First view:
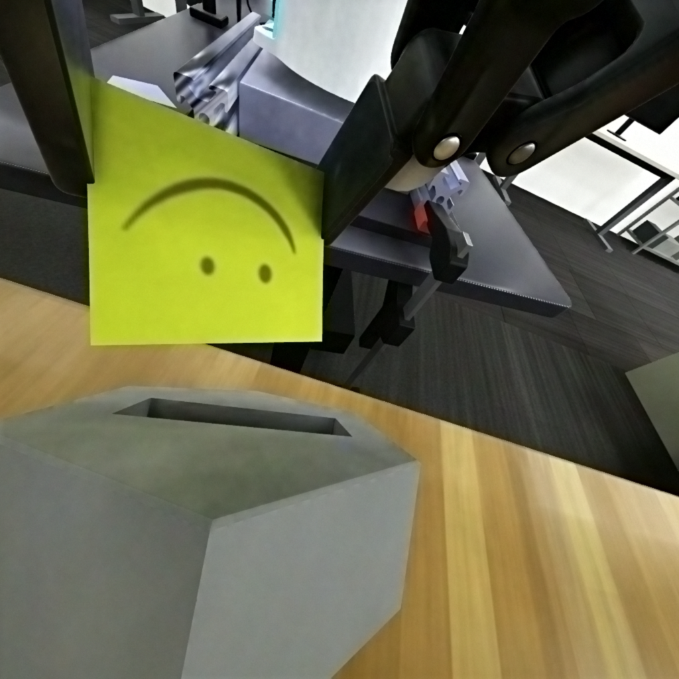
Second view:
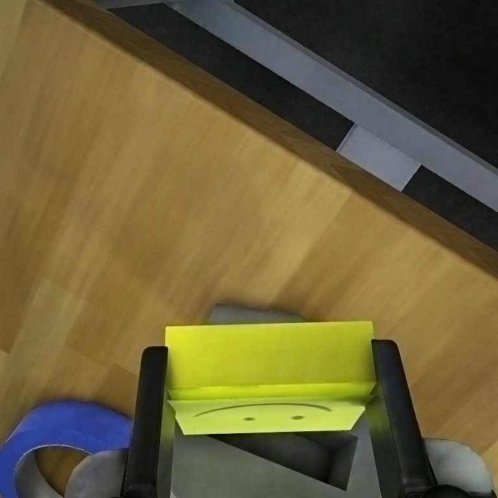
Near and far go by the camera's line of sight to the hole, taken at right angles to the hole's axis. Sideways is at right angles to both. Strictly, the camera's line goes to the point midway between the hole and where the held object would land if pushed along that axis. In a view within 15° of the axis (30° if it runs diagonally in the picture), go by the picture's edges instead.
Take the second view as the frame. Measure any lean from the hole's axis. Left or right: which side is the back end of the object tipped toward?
Left
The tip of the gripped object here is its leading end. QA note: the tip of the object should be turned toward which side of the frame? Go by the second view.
Left
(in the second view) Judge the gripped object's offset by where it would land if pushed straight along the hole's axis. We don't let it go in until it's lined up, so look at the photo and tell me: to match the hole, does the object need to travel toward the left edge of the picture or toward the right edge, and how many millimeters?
Toward the right edge, 8.5 mm
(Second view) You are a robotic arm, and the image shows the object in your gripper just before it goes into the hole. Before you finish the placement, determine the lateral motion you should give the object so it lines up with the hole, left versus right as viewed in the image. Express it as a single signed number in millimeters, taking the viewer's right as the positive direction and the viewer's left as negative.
+8.5 mm
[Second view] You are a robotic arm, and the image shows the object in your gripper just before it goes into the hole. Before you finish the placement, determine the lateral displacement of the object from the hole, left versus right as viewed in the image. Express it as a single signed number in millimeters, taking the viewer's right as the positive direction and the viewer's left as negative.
-8.5 mm
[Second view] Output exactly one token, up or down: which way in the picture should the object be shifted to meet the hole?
down
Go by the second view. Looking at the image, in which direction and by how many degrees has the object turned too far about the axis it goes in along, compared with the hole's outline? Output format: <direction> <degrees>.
counterclockwise 20.5
